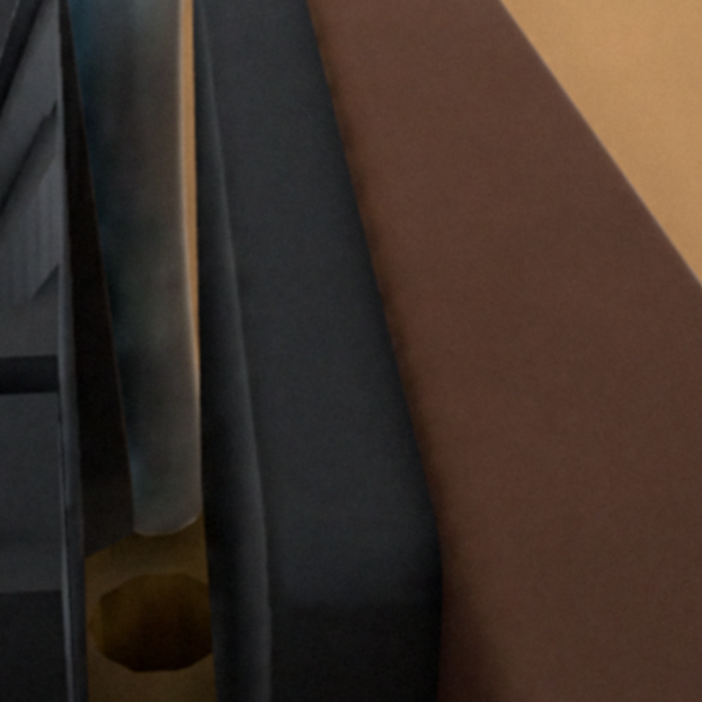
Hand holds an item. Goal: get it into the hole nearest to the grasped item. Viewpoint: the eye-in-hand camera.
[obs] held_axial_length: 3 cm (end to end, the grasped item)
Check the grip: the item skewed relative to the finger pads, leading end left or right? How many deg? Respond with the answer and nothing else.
1 degree right
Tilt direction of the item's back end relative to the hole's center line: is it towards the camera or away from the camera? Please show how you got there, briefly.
If it were straight, the item would be seen about 46° from end-on
It's seen about 50° from end-on
Its back end leans 50 - 46 = 4° away from the camera, so its leading end points towards the camera
Answer: Away
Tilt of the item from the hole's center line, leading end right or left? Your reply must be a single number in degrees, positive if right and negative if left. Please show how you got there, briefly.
Leading end at [158, 517]
20 mm back along its center line: [132, 113]
If it were straight, that would be at [145, 132]
The difference has a component of 11.9 px left
At about 26.08 px/mm, that's 11.9 / 26.08 = 0.5 mm
Its back end leans asin(0.5 / 20) = 1° that way, so its leading end points right
Answer: +1
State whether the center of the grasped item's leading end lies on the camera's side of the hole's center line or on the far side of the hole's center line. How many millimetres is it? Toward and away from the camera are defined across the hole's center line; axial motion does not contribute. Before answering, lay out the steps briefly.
Leading end at [158, 517], hole at [160, 621]
Gap along the axis ≈ 1.1 mm
Pushed straight in, it lands at [159, 535]
Its miss has a component of 86.3 px away from the camera
Scale that way ≈ 16.82 px/mm
Offset = 86.3 / 16.82 = 5.1 mm
Answer: 5.1 mm to the far side
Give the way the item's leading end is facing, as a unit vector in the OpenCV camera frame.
[0.05, 0.86, 0.50]
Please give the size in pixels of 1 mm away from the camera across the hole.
17.8
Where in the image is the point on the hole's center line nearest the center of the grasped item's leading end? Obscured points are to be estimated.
[159, 603]
